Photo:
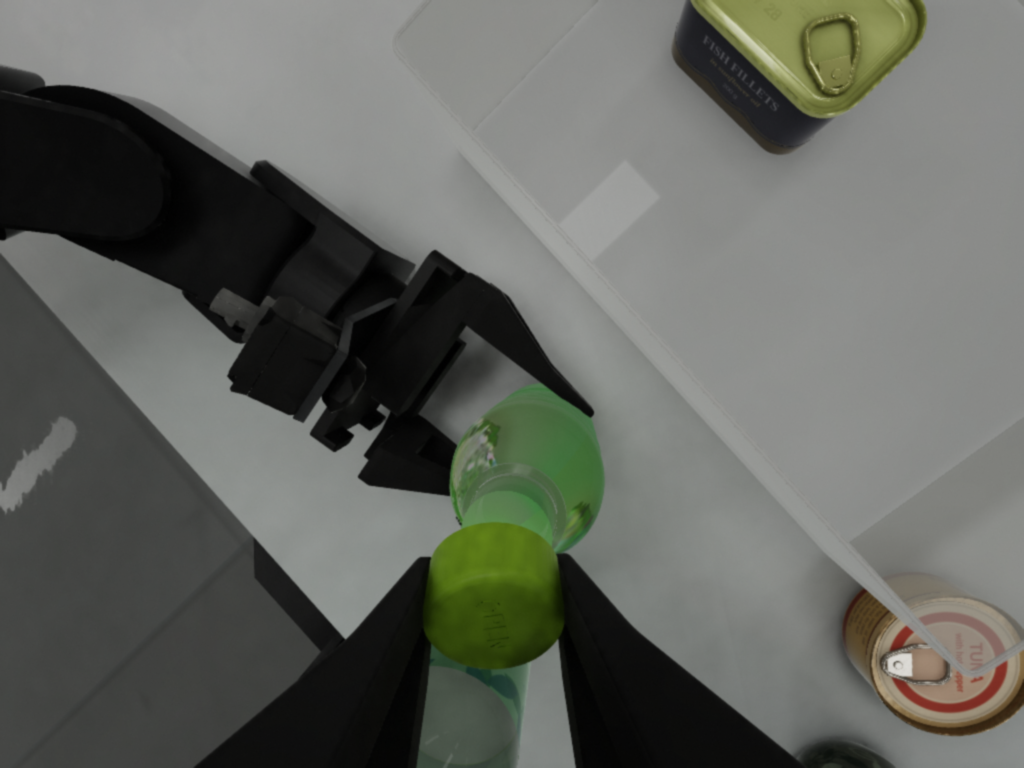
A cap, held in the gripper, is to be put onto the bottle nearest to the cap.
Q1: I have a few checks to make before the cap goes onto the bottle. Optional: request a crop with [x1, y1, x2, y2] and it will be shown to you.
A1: [350, 410, 600, 660]
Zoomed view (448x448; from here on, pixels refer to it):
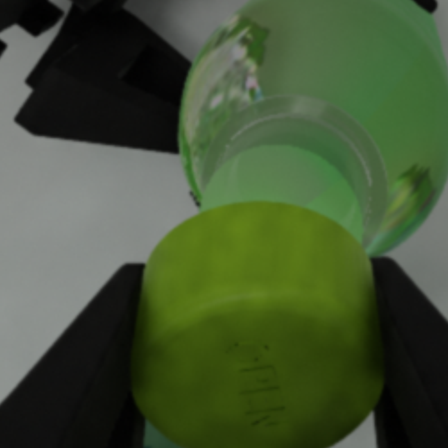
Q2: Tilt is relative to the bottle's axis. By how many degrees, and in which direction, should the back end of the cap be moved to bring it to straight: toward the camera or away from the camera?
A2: 16.9°, toward the camera
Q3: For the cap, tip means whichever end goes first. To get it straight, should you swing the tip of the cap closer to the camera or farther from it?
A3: farther
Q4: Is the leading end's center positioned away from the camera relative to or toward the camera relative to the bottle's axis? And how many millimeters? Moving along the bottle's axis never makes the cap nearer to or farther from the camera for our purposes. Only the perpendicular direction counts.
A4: away, 0.3 mm
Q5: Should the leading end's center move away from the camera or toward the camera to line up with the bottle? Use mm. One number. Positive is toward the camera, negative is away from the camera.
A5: +0.3
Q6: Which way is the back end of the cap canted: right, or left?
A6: It's canted right.
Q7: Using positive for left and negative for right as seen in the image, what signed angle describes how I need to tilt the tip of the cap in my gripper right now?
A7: -14.6°
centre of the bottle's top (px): (279, 225)
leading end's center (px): (258, 291)
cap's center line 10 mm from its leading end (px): (258, 359)
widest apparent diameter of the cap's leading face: 233 px
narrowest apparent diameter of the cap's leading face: 169 px
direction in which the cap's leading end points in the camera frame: [-0.03, -0.42, 0.91]
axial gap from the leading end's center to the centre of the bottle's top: 19.5 mm
